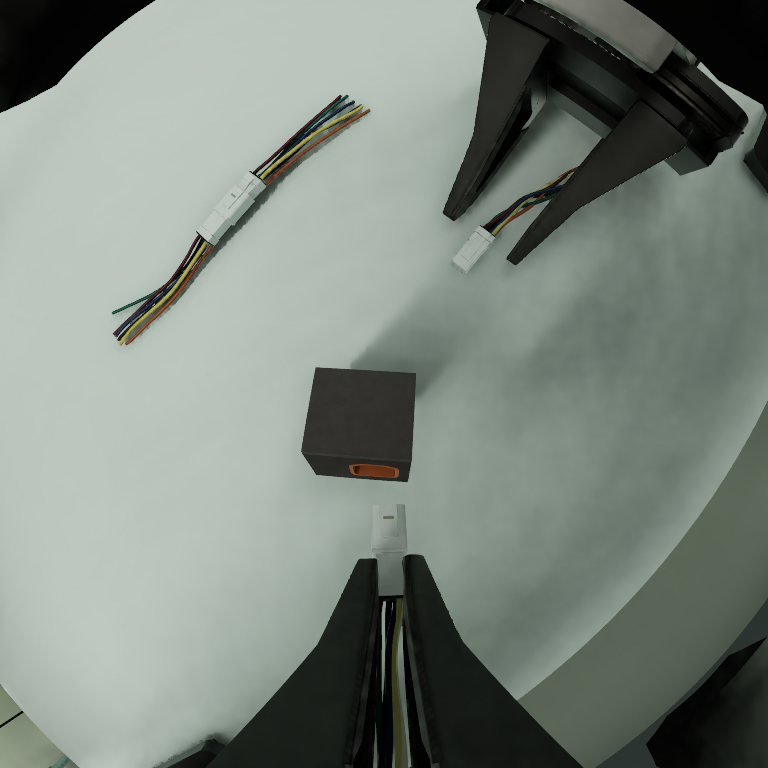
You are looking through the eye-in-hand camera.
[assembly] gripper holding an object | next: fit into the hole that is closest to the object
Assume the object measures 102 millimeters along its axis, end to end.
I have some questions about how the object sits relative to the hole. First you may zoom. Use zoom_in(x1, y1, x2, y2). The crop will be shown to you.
zoom_in(300, 400, 520, 620)
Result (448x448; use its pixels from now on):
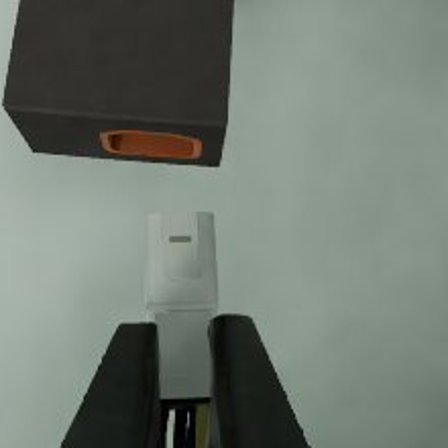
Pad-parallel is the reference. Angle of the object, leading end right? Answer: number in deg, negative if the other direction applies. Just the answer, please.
-1
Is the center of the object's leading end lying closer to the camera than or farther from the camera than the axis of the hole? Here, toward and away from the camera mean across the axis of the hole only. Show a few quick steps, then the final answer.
Leading end at x=179, y=222, hole at x=151, y=145
Gap along the axis ≈ 9.5 mm
Pushed straight in, it lands at x=184, y=159
Its miss has a component of 10.7 px farther from the camera
Scale that way ≈ 1.79 px/mm
Offset = 10.7 / 1.79 = 6.0 mm
=> farther
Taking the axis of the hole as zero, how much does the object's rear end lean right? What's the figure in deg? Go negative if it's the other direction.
6
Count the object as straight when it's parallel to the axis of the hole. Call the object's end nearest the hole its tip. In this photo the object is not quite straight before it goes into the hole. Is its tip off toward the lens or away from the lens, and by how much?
Away from the lens, 12°
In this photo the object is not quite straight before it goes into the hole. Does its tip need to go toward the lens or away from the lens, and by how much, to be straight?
Toward the lens, 12°
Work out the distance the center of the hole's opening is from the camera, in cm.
11.3 cm
